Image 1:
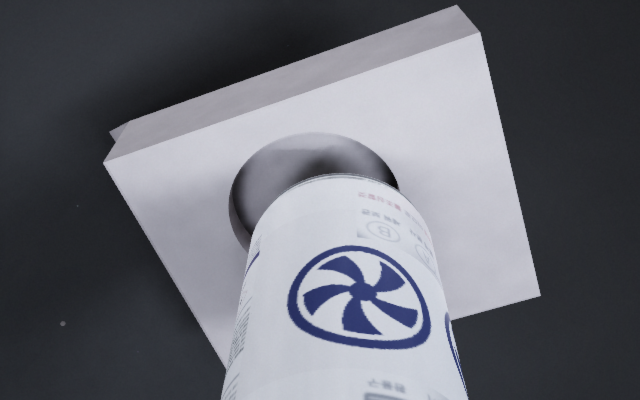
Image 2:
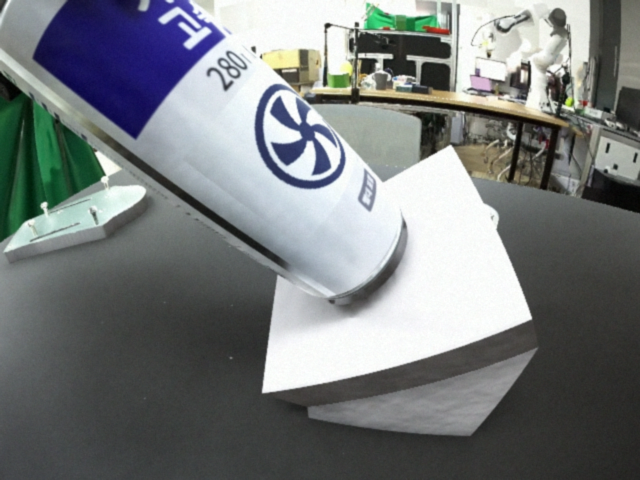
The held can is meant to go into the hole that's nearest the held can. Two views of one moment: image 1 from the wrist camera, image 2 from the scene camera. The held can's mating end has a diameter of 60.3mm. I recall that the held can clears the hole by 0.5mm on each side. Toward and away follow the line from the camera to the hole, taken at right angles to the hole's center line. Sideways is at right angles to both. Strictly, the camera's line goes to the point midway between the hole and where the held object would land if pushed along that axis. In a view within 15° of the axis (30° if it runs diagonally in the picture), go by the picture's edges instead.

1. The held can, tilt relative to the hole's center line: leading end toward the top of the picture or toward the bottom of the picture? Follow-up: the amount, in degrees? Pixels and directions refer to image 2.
2 degrees up

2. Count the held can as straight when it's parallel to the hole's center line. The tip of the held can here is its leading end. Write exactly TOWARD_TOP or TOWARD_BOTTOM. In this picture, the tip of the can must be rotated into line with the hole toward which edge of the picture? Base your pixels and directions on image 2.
TOWARD_BOTTOM

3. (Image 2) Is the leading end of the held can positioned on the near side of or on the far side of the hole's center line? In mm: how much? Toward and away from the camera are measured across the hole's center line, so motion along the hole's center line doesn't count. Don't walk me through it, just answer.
10 mm to the near side

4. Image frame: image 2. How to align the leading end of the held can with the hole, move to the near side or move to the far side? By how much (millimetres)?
10 mm to the far side

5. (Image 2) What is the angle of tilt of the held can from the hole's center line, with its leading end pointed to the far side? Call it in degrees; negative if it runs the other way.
0
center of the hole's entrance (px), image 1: (315, 211)
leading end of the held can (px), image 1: (340, 247)
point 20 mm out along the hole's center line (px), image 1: (315, 243)
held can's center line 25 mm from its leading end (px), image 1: (341, 295)
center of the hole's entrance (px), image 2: (355, 251)
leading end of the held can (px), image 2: (349, 243)
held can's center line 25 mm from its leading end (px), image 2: (314, 212)
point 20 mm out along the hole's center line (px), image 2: (332, 229)
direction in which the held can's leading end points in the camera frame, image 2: [0.66, 0.52, 0.54]
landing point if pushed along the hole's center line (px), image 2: (366, 258)
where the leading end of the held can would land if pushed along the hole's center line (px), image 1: (339, 224)
